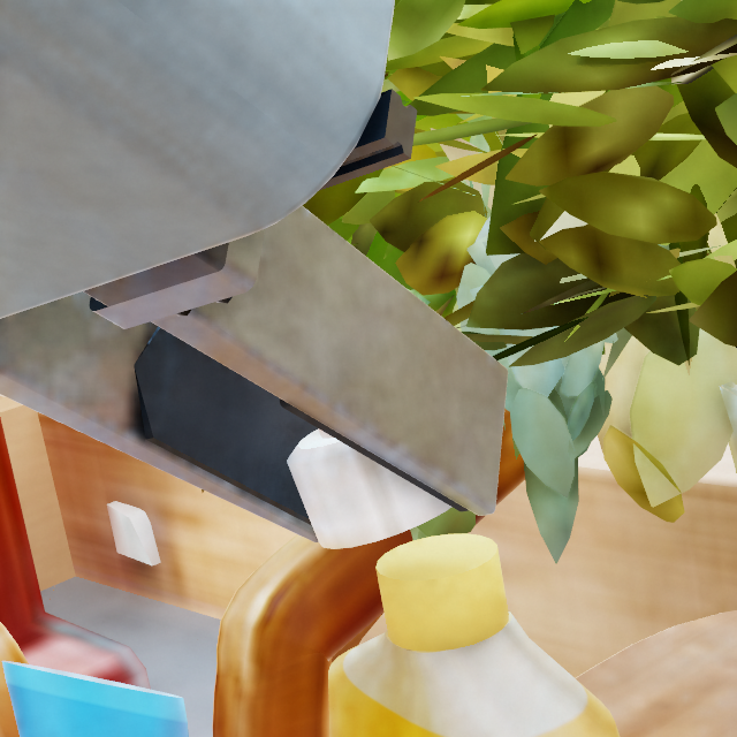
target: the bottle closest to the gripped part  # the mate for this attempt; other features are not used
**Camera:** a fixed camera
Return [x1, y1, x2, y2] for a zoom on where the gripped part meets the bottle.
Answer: [310, 397, 650, 737]
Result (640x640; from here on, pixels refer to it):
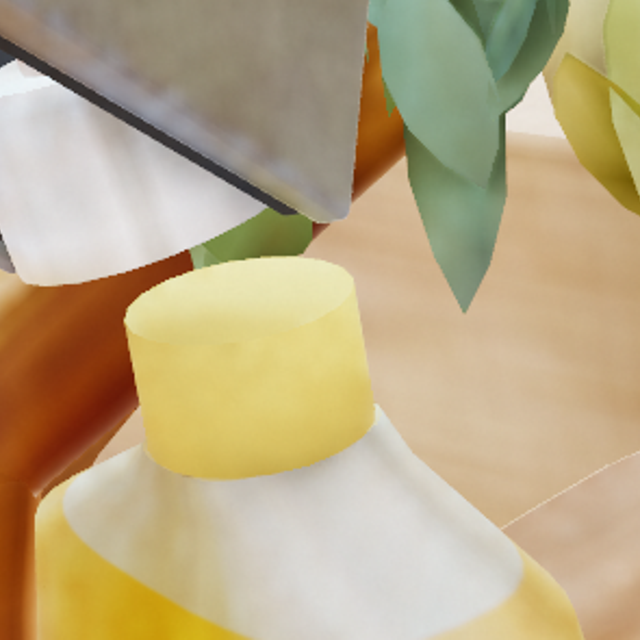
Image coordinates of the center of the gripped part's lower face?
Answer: (160, 219)
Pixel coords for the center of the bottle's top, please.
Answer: (238, 299)
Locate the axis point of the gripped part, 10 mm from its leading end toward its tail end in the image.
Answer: (125, 129)
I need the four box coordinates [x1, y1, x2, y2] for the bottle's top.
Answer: [126, 257, 352, 345]
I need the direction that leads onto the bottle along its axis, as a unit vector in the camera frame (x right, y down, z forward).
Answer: [0.18, 0.96, 0.22]
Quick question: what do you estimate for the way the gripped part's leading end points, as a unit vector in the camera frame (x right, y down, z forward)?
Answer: [0.36, 0.92, 0.15]
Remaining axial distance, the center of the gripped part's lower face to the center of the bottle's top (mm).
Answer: 15.6 mm
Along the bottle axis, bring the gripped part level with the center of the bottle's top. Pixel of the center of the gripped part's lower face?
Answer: (186, 361)
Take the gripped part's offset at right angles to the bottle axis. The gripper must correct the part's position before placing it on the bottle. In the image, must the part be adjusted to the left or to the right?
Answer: To the right
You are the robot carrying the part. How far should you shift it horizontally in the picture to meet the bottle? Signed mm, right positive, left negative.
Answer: +6.6 mm
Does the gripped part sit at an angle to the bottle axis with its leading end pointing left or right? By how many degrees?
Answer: Right, 11°
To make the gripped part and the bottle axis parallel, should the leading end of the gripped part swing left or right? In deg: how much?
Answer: Left, 11°
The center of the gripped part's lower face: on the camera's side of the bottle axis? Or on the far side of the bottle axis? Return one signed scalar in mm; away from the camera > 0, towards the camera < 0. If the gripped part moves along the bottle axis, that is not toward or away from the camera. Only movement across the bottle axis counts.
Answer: -15.2
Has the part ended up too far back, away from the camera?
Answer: No
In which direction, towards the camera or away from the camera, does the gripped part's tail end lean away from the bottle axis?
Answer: Away
